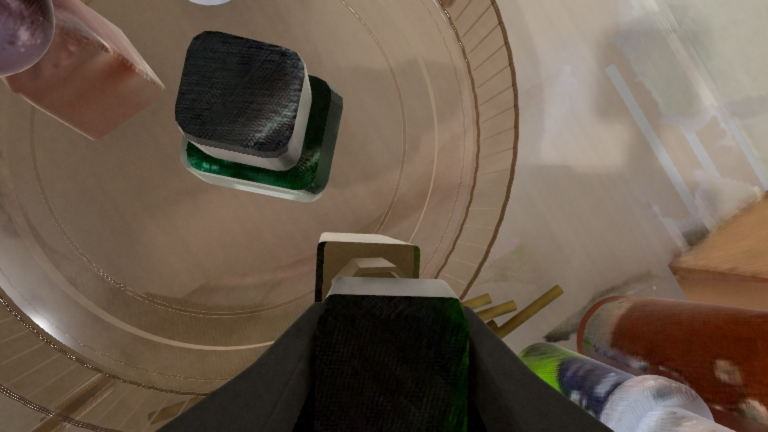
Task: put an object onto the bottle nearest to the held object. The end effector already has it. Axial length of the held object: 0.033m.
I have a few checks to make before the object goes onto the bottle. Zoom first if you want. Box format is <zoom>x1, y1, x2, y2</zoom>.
<zoom>260, 152, 540, 432</zoom>
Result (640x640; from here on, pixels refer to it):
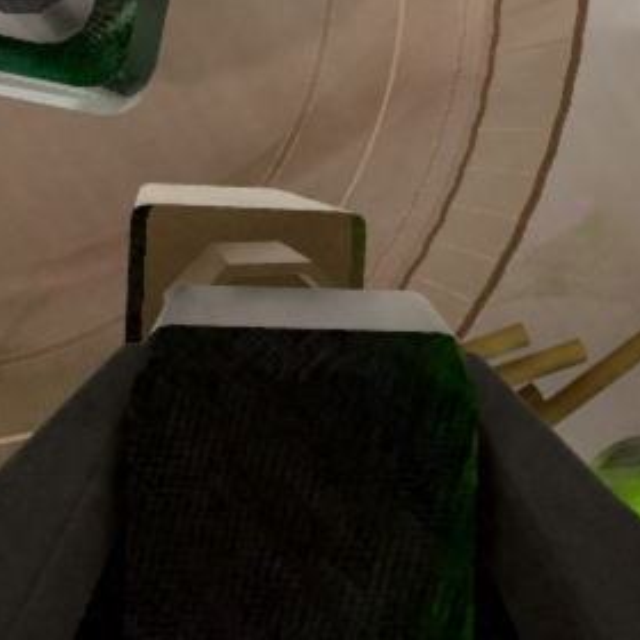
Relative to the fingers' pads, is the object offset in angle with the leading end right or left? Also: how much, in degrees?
0 degrees
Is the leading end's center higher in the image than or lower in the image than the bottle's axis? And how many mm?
6.9 mm lower
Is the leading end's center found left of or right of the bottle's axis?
right
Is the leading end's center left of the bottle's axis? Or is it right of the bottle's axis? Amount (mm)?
1.9 mm right
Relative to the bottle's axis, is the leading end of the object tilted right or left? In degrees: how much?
7 degrees right
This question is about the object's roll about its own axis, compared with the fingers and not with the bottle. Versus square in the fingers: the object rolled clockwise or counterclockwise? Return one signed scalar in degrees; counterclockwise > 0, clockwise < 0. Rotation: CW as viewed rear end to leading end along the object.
0
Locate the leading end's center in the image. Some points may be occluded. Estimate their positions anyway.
[295, 436]
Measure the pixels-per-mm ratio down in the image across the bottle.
9.3
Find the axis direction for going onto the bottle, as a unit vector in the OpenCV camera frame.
[-0.13, 0.01, 0.99]
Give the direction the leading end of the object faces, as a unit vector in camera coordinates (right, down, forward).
[0.00, 0.01, 1.00]
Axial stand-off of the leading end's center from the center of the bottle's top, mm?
Hard to tell when looking along the axis: about 0 to 13 mm. A look from the side would help.
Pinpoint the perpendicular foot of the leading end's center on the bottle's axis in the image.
[277, 370]
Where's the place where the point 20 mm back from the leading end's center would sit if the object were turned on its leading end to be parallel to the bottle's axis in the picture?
[326, 489]
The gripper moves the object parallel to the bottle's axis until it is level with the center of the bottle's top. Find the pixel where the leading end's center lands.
[291, 427]
